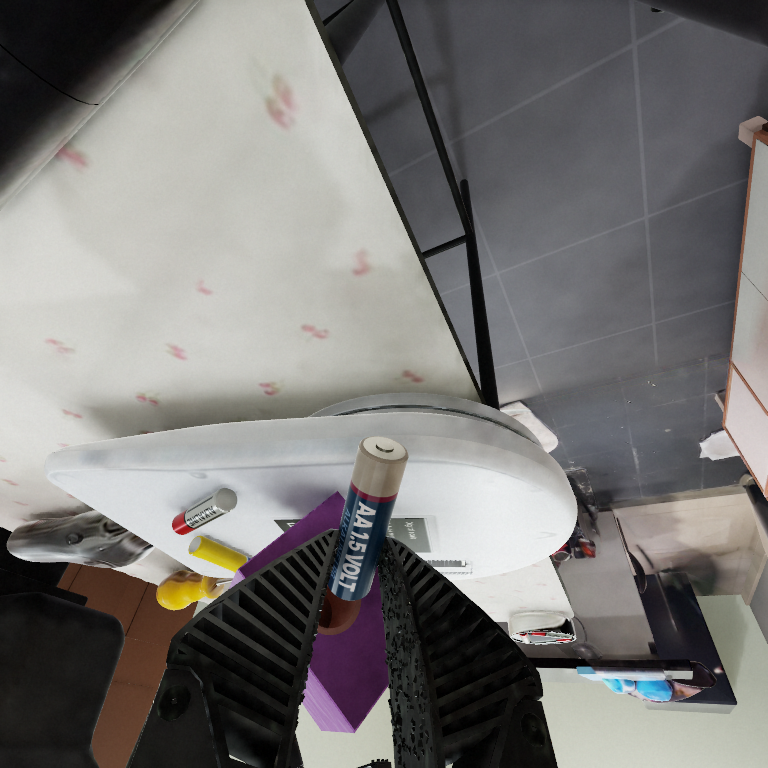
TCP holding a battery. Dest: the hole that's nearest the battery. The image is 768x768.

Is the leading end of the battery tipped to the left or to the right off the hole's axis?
Right
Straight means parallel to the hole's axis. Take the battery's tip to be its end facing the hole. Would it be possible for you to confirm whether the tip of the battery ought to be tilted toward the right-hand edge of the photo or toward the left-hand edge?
It ought to be tilted toward the left-hand edge.
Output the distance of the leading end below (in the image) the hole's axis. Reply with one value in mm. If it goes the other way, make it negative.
-0.2
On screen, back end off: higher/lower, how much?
Higher, 29°
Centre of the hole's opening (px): (331, 597)
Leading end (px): (348, 583)
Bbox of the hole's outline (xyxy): [304, 569, 356, 628]
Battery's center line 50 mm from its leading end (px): (385, 445)
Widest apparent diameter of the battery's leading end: 45 px
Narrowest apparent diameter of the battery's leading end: 36 px
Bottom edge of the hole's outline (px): (328, 628)
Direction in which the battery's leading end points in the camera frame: [-0.23, 0.92, 0.33]
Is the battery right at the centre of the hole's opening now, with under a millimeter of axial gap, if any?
No
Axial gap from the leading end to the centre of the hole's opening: 20.0 mm
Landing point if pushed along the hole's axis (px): (330, 597)
